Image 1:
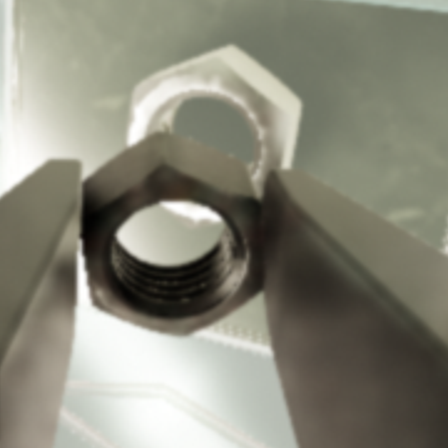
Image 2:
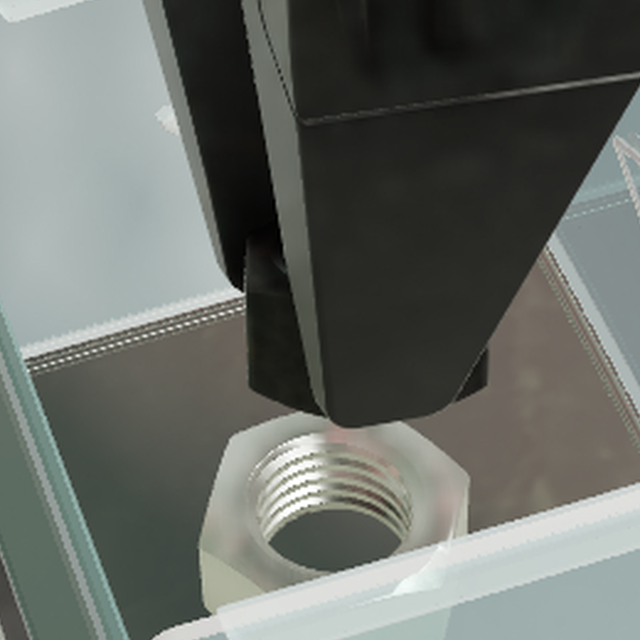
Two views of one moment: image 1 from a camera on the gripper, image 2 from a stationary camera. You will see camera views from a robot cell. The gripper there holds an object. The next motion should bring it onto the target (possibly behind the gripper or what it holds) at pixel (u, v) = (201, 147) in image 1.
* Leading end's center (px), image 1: [167, 211]
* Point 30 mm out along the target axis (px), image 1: [135, 217]
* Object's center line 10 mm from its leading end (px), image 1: [173, 253]
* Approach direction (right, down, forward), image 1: [0.37, -0.29, 0.88]
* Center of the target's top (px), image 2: [334, 502]
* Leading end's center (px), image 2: [367, 365]
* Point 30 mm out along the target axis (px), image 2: [330, 288]
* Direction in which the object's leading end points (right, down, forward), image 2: [0.03, 0.87, 0.49]
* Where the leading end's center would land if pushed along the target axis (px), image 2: [368, 487]
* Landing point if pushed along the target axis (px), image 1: [202, 171]
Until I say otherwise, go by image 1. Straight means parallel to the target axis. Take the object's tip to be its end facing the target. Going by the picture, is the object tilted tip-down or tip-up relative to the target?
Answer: tip-up
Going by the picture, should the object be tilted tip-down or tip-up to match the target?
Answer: tip-down
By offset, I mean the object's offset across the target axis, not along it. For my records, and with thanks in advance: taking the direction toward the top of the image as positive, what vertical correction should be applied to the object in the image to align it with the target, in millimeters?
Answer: +3.5 mm
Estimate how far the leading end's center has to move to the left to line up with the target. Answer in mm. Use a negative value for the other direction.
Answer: 0.3
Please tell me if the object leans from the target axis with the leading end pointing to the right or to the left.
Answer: Left
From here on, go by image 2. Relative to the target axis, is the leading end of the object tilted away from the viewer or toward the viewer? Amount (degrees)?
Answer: Toward, 22.0 degrees
